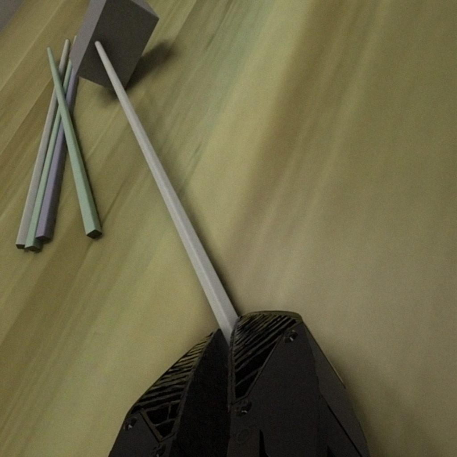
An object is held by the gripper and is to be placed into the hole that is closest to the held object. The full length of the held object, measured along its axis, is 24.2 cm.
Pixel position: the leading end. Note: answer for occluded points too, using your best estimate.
(97, 43)
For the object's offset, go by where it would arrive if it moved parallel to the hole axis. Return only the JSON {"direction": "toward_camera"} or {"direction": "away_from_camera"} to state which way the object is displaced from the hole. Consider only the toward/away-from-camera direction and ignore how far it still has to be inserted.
{"direction": "toward_camera"}
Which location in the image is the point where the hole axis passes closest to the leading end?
(99, 47)
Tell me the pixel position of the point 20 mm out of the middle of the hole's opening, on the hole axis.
(104, 59)
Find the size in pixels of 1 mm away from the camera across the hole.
1.5
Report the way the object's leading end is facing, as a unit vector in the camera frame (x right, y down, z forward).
[-0.43, -0.80, 0.42]
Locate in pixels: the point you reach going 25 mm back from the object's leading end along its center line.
(107, 64)
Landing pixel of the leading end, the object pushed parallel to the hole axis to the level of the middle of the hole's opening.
(97, 42)
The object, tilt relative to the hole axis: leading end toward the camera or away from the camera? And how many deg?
9° toward
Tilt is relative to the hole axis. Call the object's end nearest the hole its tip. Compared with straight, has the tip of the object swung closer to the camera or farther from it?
closer
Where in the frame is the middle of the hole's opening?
(98, 46)
